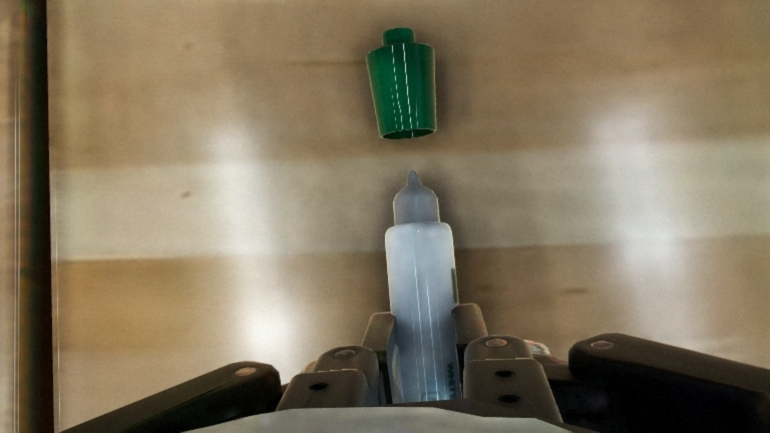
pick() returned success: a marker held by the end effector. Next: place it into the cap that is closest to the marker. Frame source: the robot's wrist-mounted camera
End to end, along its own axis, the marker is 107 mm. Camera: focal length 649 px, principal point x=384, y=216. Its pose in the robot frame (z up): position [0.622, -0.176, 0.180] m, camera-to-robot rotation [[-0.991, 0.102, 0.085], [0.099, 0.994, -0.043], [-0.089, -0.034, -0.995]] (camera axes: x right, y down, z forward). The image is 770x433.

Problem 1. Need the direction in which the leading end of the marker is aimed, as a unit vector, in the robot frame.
[-0.01, -0.99, -0.11]

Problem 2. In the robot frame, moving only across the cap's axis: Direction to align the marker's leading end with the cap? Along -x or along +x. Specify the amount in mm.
+x, 0.2 mm

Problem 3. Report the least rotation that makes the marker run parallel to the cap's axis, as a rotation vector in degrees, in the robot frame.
[-7, 0, 1]

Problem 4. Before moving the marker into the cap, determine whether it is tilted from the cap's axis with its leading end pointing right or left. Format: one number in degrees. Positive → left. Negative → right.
-0.8

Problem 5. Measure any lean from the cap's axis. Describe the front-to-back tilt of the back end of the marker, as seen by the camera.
Leaning toward the camera
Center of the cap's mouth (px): x=408, y=134
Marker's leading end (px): x=412, y=170
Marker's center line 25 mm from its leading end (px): x=420, y=264
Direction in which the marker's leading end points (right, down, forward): [-0.08, -0.98, 0.16]
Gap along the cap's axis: 9.6 mm
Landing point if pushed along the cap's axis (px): x=409, y=135
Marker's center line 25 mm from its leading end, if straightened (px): x=422, y=264
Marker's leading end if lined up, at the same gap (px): x=411, y=170
